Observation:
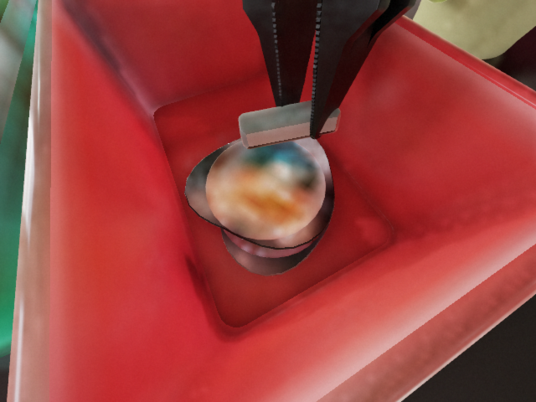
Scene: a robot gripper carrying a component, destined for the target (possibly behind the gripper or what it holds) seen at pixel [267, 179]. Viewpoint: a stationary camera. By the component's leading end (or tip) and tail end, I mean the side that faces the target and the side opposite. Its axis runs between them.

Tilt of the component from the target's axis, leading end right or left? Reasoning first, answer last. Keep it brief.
Leading end at (288, 134)
10 mm back along its center line: (287, 108)
If it were straight, that would be at (290, 112)
The difference has a component of 3.2 px left
At about 2.89 px/mm, that's 3.2 / 2.89 = 1.1 mm
Its tail end leans asin(1.1 / 10) = 6° that way, so its leading end points right
Final answer: right
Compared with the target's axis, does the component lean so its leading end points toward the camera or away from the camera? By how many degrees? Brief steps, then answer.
Leading end at (288, 134)
10 mm back along its center line: (287, 108)
If it were straight, that would be at (290, 112)
The difference has a component of 4.3 px away from the camera
At about 2.01 px/mm, that's 4.3 / 2.01 = 2.1 mm
Its tail end leans asin(2.1 / 10) = 12° that way, so its leading end points toward the camera
Final answer: 12 degrees toward
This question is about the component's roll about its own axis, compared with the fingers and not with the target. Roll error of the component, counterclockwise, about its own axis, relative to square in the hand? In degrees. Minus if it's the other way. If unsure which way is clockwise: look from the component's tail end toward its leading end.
-35
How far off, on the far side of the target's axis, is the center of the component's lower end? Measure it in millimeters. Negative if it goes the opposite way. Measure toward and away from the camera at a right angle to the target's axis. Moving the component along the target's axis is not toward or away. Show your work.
Leading end at (288, 134), target at (267, 179)
Gap along the axis ≈ 14.9 mm
Pushed straight on, it lands at (285, 157)
Its miss has a component of 22.1 px away from the camera
Scale that way ≈ 1.83 px/mm
Offset = 22.1 / 1.83 = 12.1 mm
Final answer: 12.1
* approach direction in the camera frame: [0.01, 0.42, 0.91]
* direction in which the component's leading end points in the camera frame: [0.11, 0.60, 0.79]
